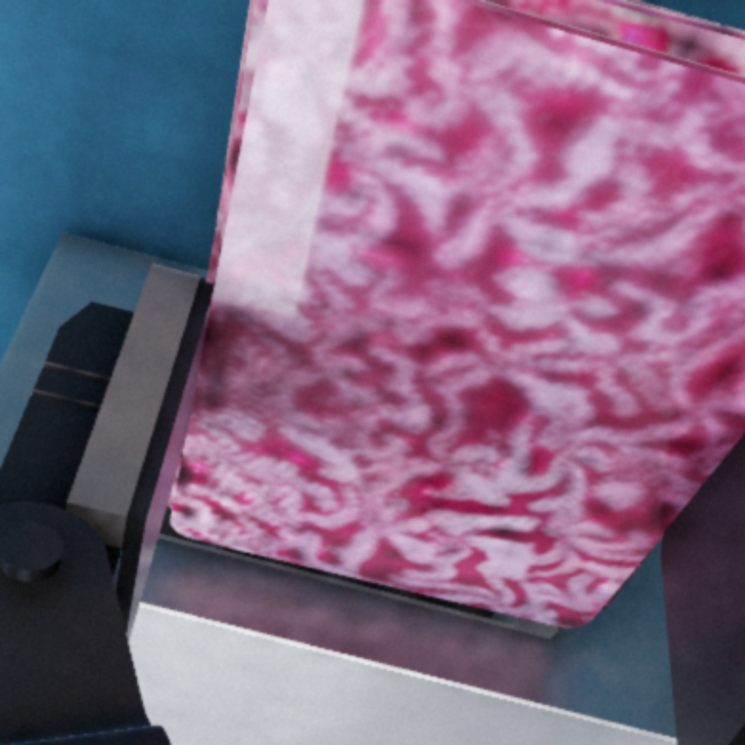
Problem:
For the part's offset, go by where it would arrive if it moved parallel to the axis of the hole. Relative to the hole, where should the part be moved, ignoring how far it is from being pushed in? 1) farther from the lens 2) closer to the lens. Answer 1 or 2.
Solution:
1
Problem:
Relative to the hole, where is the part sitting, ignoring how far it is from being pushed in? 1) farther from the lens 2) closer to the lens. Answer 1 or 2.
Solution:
2
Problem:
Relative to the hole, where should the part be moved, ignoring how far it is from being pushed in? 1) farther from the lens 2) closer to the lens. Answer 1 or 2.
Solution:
1
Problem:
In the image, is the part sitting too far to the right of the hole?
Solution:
Yes
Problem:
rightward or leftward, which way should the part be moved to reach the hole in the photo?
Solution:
leftward
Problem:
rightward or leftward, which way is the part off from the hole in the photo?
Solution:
rightward
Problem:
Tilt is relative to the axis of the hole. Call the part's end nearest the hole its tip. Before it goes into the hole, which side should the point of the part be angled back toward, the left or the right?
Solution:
It should be angled back toward the right.
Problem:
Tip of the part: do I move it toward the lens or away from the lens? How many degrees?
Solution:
Toward the lens, 6°
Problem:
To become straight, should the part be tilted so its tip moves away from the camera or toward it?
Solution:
It should be tilted so its tip moves toward the camera.
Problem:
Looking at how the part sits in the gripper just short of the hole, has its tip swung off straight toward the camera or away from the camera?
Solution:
Its tip has swung 6° away from the camera.
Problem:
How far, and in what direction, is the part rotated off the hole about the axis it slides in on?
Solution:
2 degrees counterclockwise
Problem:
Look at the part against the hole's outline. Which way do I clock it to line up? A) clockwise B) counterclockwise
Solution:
A
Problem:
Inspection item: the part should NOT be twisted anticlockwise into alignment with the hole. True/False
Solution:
True
